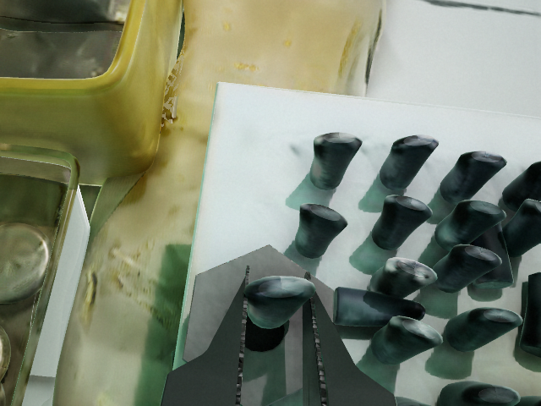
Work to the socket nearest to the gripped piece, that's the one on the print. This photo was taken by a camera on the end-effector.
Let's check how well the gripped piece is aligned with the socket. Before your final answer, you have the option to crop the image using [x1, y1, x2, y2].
[210, 250, 340, 380]
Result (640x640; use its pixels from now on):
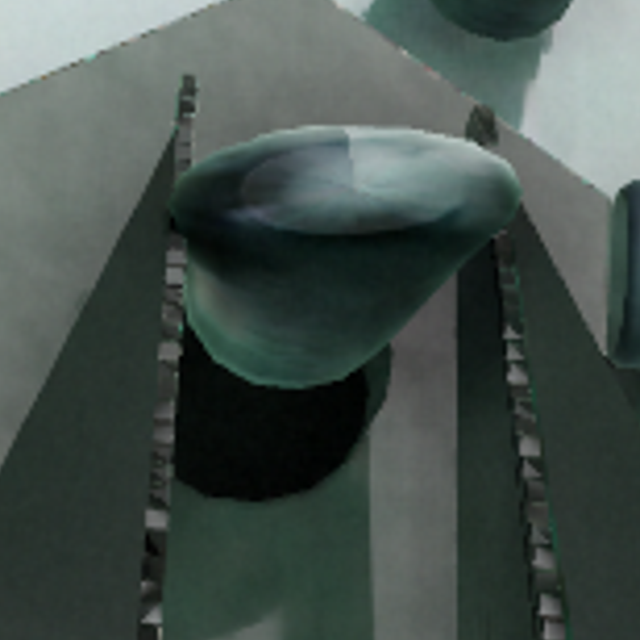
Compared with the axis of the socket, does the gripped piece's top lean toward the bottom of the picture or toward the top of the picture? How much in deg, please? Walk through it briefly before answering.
Lower end at (290, 273)
20 mm back along its center line: (338, 210)
If it were straight, that would be at (315, 193)
The difference has a component of 15.9 px toward the bottom of the picture
At about 24.17 px/mm, that's 15.9 / 24.17 = 0.7 mm
Its top leans asin(0.7 / 20) = 2° that way, so its lower end points toward the top of the picture
Final answer: Down, 2 deg
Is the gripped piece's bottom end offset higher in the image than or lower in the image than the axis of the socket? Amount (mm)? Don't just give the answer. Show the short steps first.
Lower end at (290, 273), socket at (251, 362)
Gap along the axis ≈ 2.7 mm
Pushed straight in, it lands at (287, 282)
Its miss has a component of 79.5 px toward the top of the picture
Scale that way ≈ 20.38 px/mm
Offset = 79.5 / 20.38 = 3.9 mm
Final answer: Higher, 3.9 mm
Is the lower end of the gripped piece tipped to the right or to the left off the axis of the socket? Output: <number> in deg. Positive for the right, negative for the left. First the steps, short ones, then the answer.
Lower end at (290, 273)
20 mm back along its center line: (338, 210)
If it were straight, that would be at (315, 193)
The difference has a component of 23.1 px to the right
At about 24.02 px/mm, that's 23.1 / 24.02 = 1.0 mm
Its top leans asin(1.0 / 20) = 3° that way, so its lower end points to the left
Final answer: -3
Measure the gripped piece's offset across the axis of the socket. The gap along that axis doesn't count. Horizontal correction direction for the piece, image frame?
left
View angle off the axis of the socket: 8 deg
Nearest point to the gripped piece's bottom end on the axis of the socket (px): (253, 354)
